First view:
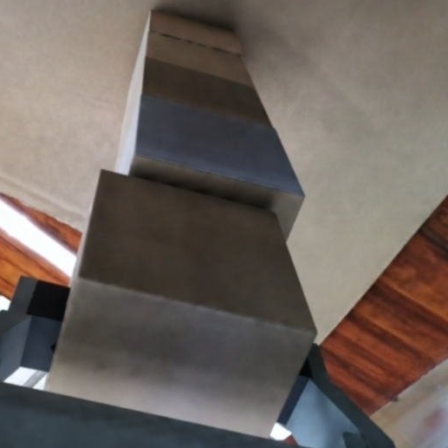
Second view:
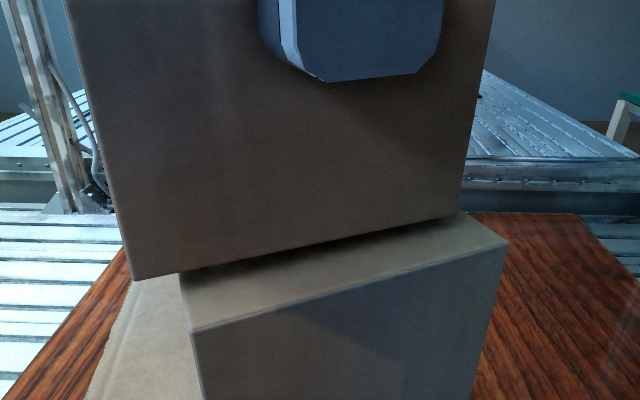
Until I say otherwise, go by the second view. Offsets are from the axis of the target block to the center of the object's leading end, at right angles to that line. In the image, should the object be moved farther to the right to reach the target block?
Yes
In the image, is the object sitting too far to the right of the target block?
No
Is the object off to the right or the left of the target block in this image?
The left
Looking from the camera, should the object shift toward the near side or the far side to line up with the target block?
Near side
